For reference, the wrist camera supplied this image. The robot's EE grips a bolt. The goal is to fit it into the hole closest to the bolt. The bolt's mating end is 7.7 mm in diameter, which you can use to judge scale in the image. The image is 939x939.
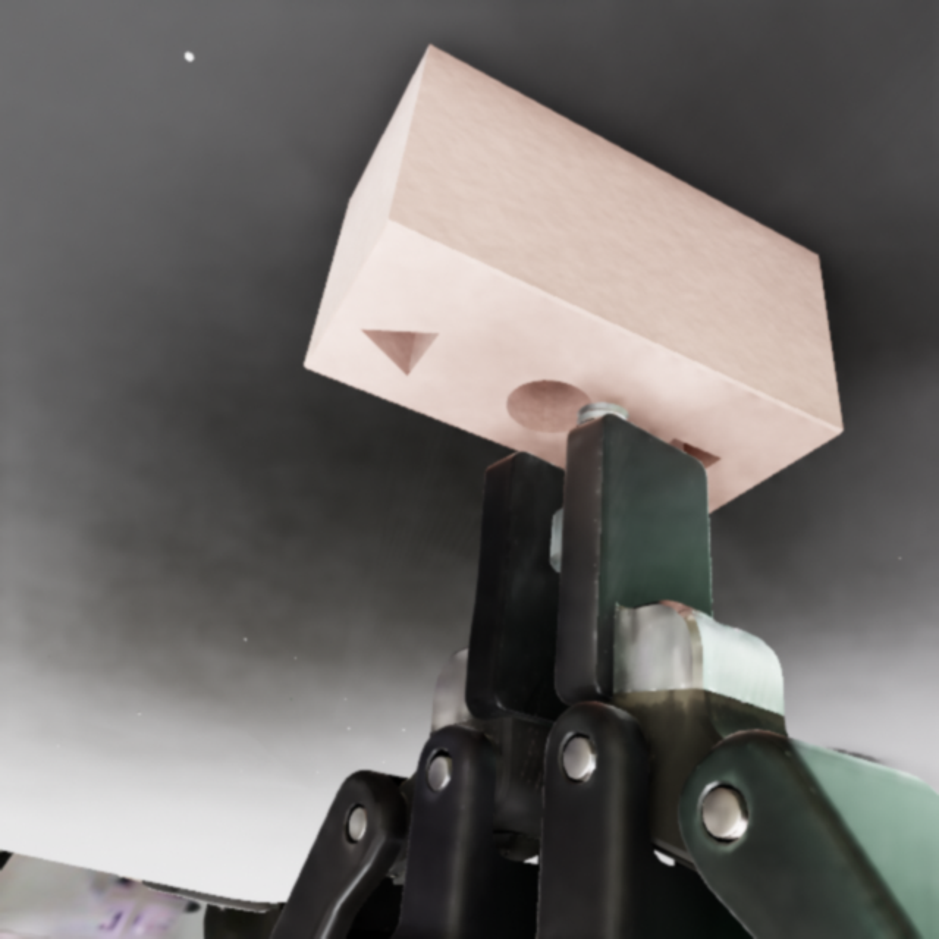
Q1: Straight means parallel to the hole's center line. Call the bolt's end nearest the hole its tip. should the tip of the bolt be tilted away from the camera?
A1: yes
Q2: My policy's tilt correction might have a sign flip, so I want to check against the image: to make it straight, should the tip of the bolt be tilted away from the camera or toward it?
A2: The tip should be tilted away from the camera.
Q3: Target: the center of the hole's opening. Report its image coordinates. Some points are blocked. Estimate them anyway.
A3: (549, 407)
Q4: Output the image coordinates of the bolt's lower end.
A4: (602, 415)
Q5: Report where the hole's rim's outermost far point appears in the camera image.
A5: (548, 432)
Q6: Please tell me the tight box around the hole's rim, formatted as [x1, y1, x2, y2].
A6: [506, 380, 593, 433]
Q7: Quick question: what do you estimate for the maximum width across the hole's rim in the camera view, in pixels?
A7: 87 px
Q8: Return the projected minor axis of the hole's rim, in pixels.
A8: 52 px
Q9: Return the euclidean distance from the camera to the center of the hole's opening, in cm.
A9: 13.5 cm
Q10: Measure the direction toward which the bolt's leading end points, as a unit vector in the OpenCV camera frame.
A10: [0.11, -0.90, 0.43]
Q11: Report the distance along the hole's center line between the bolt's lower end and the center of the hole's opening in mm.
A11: 0.7 mm
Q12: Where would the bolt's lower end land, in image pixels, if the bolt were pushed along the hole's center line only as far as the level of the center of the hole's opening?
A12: (603, 411)
